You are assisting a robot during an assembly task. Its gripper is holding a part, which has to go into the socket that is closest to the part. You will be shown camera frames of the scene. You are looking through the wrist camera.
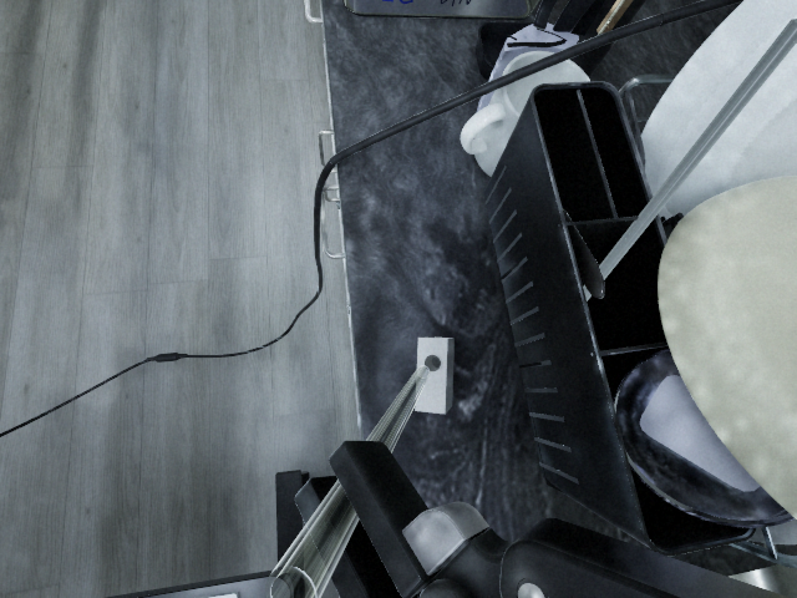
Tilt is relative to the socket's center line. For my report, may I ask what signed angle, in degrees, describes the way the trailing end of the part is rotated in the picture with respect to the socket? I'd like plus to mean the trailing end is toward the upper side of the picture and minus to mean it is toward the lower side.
-5°
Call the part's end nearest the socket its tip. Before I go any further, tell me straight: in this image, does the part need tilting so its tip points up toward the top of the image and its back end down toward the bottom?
No
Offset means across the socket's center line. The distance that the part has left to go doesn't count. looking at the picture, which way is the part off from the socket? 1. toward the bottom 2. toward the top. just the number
1
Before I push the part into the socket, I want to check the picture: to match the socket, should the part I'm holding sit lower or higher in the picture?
higher
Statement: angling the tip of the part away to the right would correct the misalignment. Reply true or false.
true
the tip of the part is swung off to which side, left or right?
left
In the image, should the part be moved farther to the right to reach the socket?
Yes
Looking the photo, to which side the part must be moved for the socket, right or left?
Right
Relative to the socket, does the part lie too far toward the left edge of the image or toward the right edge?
It lies too far toward the left edge.
